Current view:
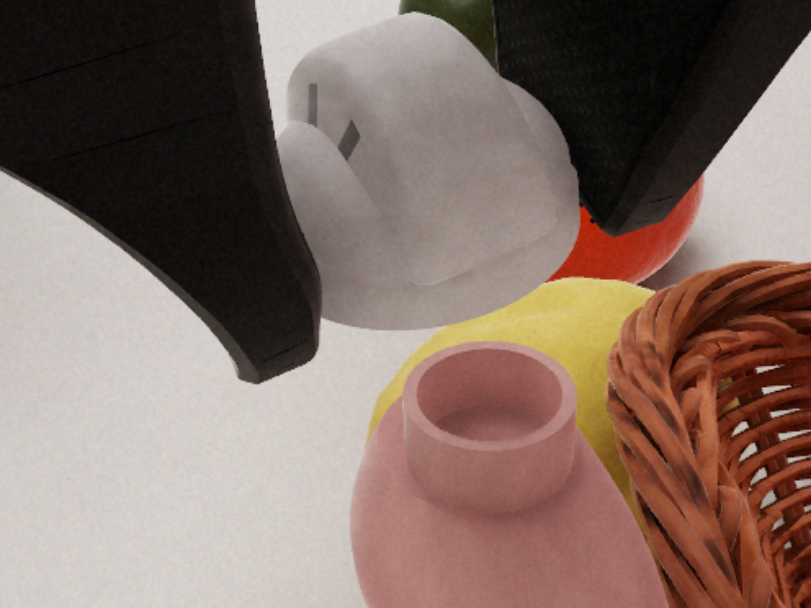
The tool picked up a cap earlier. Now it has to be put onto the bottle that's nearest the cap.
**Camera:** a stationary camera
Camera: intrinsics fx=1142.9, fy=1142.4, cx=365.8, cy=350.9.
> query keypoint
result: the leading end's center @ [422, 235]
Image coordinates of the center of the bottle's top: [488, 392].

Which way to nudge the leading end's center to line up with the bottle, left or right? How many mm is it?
right, 6.3 mm
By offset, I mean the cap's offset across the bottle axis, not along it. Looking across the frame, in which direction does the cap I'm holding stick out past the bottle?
To the left.
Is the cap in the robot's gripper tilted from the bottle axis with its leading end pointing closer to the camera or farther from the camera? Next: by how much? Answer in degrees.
farther, 4°
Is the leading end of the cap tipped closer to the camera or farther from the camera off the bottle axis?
farther
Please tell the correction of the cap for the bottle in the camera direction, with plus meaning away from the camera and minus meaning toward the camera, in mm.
+8.3 mm
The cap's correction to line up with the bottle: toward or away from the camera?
Away
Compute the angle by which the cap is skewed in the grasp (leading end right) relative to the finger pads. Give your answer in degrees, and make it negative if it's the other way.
-2
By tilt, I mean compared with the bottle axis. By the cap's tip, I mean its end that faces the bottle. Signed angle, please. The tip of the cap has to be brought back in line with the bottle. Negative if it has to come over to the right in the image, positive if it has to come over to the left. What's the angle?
5°
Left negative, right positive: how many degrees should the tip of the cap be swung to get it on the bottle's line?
-5°
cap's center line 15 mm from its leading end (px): [399, 88]
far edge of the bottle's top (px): [486, 340]
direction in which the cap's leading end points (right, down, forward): [0.16, 0.74, 0.65]
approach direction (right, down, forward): [0.06, 0.80, 0.60]
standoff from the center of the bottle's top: 25.3 mm
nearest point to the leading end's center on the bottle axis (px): [488, 188]
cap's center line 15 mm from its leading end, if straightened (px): [415, 80]
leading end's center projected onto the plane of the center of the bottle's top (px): [430, 443]
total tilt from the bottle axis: 7°
